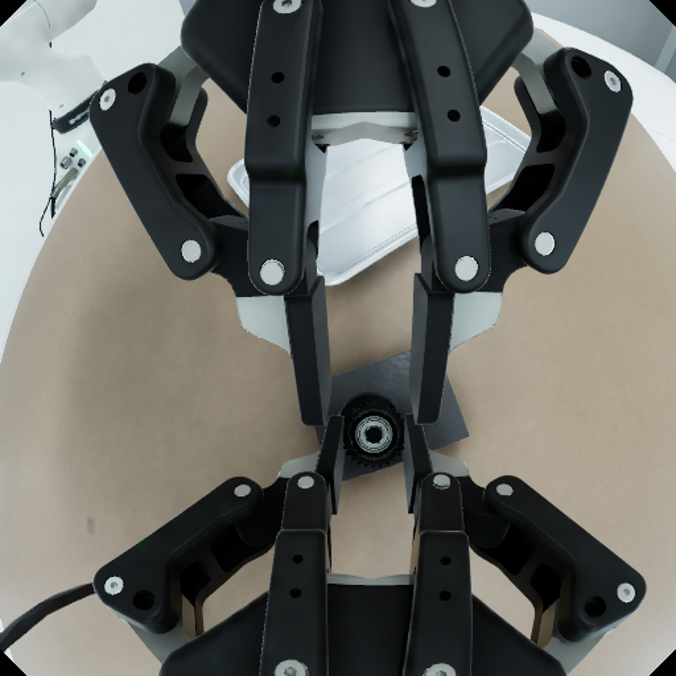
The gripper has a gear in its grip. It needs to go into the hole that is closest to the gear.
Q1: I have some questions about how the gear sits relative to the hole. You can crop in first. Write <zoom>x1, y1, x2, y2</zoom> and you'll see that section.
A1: <zoom>310, 360, 460, 510</zoom>
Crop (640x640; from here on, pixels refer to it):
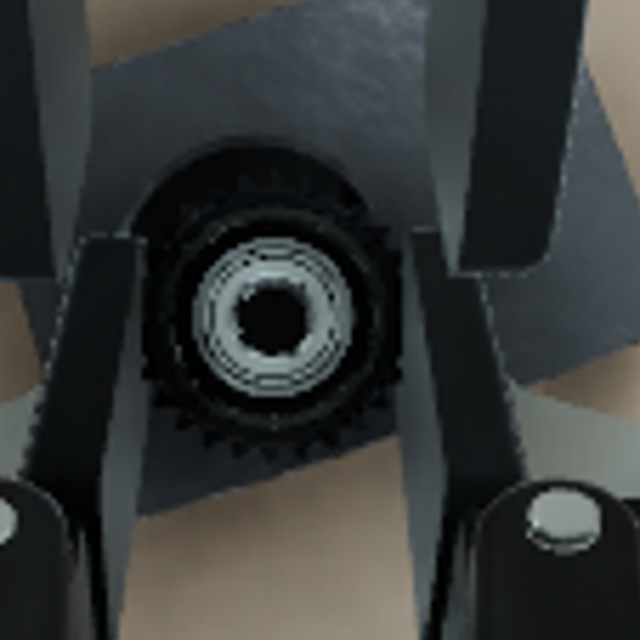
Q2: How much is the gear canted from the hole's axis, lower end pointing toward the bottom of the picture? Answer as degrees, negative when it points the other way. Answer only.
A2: +0.2
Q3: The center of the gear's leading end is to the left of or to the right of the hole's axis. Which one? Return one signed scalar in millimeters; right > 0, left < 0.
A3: +1.8
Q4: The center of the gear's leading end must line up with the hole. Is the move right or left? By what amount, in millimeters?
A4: Left, 1.8 mm
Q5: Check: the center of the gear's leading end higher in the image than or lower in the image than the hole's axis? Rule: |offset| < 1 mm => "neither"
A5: Lower
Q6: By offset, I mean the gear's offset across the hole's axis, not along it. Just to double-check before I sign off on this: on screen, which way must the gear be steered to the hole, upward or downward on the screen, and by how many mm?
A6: Upward, 5.3 mm
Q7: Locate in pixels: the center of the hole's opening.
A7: [254, 272]
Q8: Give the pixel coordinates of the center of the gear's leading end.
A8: [272, 321]
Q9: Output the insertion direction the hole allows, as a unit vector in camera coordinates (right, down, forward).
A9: [0.09, 0.33, 0.94]
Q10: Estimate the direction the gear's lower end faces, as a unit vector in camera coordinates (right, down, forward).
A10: [0.11, 0.33, 0.94]
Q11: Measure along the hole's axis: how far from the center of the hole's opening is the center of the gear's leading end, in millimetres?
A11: Hard to tell from nearly end-on: roughly 0 to 13 mm. A side view would settle it.
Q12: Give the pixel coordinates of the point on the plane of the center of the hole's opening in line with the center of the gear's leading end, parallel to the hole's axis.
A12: [272, 321]
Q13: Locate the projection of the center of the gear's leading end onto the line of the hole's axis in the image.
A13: [254, 271]
